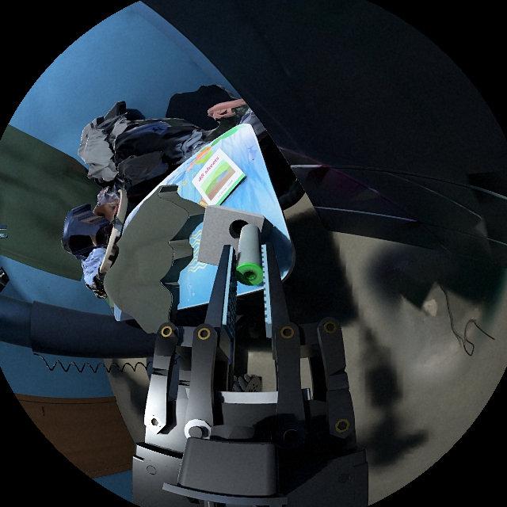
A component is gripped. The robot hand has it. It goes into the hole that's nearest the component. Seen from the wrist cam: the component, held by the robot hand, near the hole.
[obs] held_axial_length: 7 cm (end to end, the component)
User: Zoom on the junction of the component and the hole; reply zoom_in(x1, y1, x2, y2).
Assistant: zoom_in(210, 200, 310, 300)
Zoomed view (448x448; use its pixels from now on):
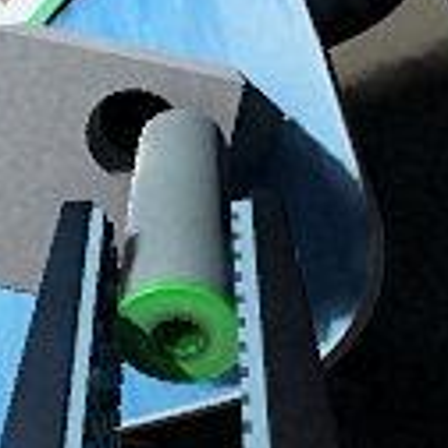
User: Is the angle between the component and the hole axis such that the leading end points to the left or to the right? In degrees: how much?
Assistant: Right, 1°
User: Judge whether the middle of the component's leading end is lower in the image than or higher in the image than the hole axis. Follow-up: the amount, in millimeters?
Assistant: Lower, 0.8 mm
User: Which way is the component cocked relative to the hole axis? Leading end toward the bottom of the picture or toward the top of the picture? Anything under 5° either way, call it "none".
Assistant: Up
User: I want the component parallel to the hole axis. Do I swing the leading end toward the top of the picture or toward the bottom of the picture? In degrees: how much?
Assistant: Down, 16°
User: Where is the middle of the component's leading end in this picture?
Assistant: [183, 143]
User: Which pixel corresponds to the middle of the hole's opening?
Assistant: [135, 135]
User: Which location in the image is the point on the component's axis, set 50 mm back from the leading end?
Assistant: [176, 271]
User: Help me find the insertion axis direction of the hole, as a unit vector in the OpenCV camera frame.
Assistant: [-0.01, -0.27, 0.96]
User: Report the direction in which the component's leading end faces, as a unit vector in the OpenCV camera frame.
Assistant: [0.01, -0.53, 0.85]
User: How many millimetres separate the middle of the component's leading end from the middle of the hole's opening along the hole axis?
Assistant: Unclear when looking along the axis: probably 0 to 21 mm. A side view would settle it.
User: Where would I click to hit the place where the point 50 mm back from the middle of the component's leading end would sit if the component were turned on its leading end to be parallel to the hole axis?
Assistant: [182, 192]
